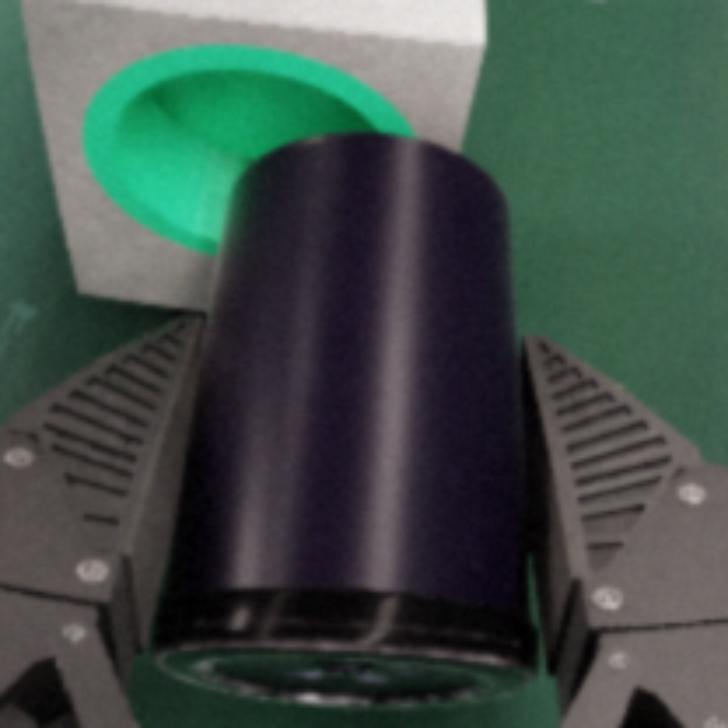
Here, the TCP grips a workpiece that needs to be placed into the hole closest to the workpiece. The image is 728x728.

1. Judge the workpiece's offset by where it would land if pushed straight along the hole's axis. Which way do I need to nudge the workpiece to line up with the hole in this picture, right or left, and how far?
Left, 26.6 mm
